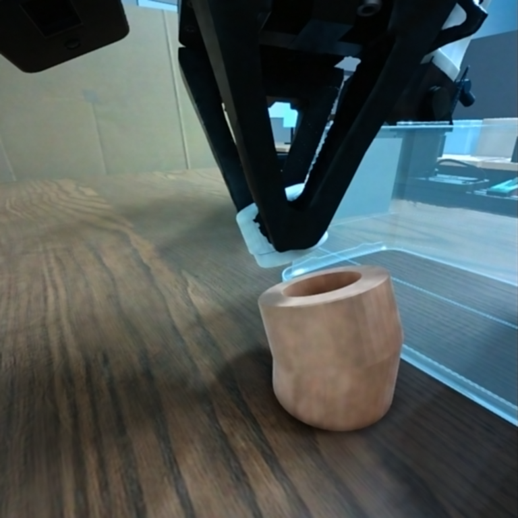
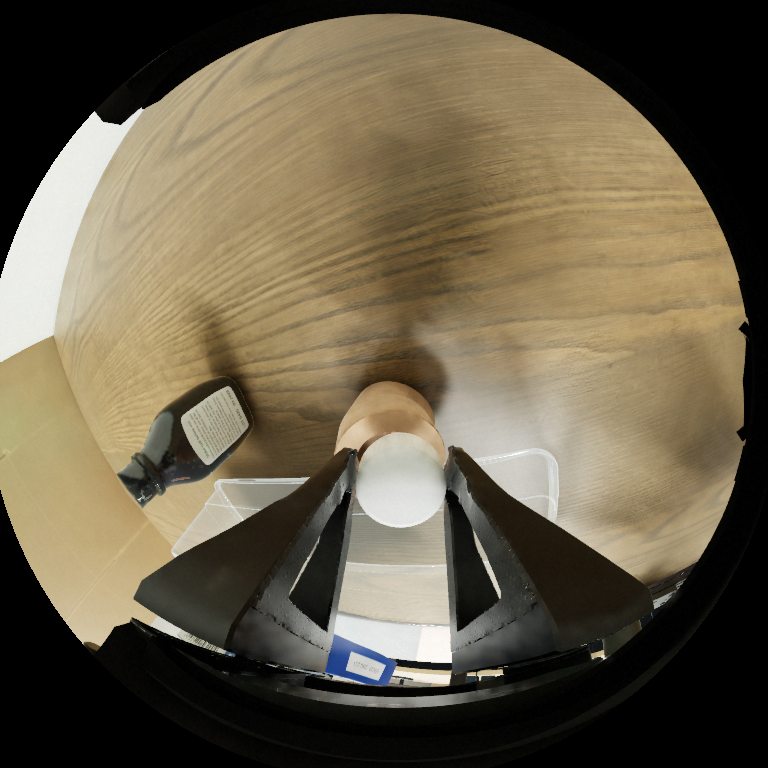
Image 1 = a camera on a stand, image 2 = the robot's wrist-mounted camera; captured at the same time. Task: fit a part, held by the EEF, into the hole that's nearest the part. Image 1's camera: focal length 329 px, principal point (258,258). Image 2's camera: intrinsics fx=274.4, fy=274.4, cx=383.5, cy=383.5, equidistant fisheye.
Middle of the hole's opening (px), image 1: (320,283)
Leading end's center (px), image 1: (292,249)
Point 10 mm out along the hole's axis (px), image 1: (314,258)
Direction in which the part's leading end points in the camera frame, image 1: [0.41, 0.87, 0.26]
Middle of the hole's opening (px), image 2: (390,463)
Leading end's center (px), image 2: (400,468)
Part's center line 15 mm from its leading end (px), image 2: (401,483)
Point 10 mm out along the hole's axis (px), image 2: (392,475)
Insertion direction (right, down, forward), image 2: [-0.07, -0.25, 0.97]
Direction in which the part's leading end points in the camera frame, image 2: [0.04, -0.05, 1.00]
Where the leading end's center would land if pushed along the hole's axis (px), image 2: (396,449)
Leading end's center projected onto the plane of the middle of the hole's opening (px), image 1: (302,287)
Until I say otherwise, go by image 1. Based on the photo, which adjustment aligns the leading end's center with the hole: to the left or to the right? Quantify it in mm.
7 mm right
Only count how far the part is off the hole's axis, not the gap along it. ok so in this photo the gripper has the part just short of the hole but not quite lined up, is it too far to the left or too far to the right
too far to the left
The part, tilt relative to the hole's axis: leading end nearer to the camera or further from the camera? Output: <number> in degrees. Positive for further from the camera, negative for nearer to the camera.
10
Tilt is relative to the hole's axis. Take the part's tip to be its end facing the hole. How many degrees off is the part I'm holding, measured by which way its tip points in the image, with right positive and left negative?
9°
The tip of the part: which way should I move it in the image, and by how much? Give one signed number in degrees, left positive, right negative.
9°
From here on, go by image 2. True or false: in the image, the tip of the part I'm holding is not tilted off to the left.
True
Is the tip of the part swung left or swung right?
It's swung right.
